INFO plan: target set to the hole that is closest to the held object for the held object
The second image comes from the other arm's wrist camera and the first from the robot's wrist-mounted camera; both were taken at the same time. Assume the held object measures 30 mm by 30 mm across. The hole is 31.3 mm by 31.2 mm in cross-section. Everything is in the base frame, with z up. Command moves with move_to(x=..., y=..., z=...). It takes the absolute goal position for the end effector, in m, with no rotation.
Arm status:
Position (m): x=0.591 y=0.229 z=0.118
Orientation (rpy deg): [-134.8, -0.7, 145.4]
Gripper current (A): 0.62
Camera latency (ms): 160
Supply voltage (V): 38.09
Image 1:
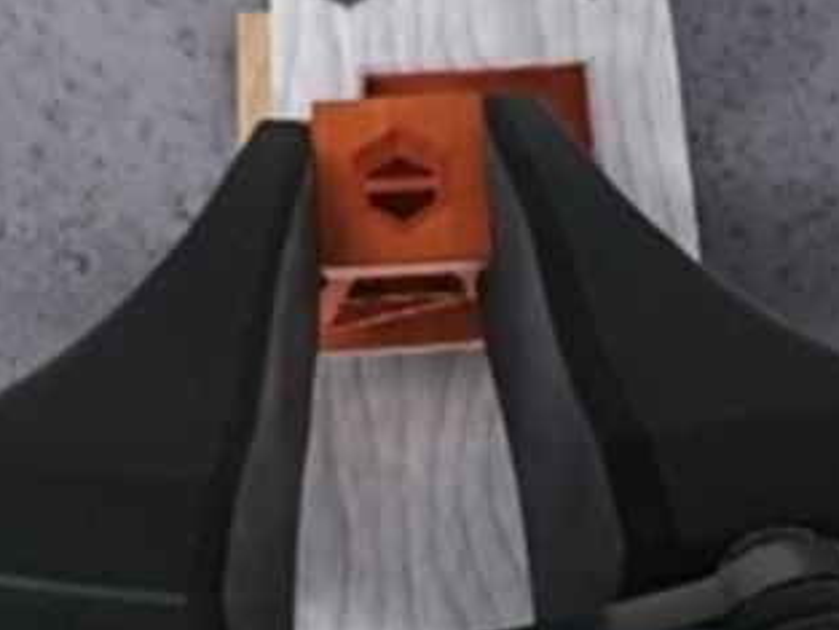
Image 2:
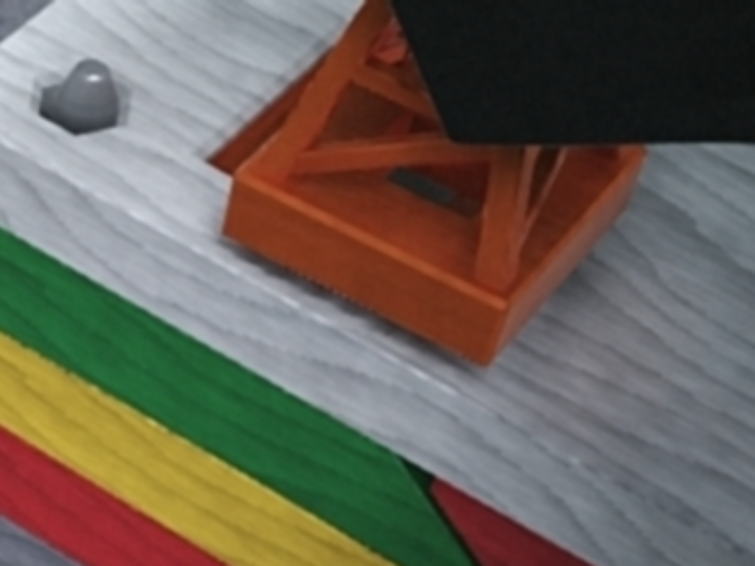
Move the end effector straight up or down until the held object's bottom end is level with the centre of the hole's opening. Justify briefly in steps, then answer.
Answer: Now at x=0.591 y=0.229 z=0.118
Move by x=0.000 y=0.000 z=-0.002
x: 0.591 + 0.000 = 0.591
y: 0.229 + 0.000 = 0.229
z: 0.118 - 0.002 = 0.116
Answer: move_to(x=0.591, y=0.229, z=0.116)
